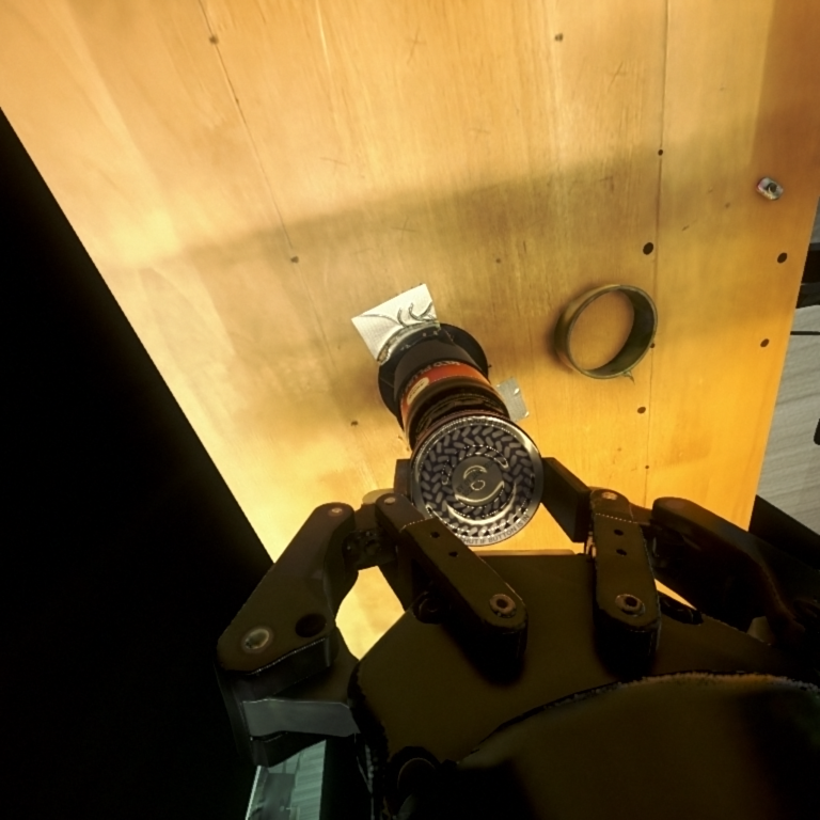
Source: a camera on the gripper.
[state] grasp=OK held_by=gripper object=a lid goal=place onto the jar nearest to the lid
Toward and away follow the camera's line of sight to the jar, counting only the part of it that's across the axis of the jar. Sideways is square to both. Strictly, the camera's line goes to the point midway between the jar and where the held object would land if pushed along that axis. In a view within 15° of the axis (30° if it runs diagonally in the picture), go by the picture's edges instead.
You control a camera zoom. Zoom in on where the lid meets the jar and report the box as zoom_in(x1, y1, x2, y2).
zoom_in(350, 350, 580, 580)
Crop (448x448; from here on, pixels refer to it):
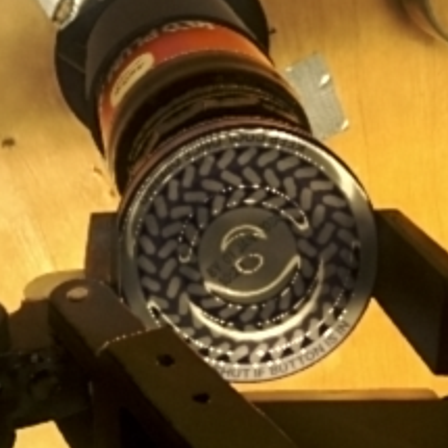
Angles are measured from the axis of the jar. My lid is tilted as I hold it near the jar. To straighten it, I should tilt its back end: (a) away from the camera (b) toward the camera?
a
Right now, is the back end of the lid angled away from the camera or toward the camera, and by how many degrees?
Toward the camera, 17 degrees
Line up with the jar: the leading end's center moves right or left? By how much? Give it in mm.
right, 3.3 mm
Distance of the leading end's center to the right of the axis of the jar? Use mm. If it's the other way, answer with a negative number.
-3.3
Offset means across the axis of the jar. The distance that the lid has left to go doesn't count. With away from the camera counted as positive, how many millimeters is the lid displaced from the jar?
-6.5 mm
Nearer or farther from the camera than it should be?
nearer
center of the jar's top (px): (229, 192)
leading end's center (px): (240, 245)
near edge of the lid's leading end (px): (183, 130)
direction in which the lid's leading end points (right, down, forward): [-0.01, -0.10, 0.99]
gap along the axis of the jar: 33.9 mm
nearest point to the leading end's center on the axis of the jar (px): (261, 258)
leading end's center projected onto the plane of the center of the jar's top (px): (211, 180)
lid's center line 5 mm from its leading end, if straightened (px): (245, 257)
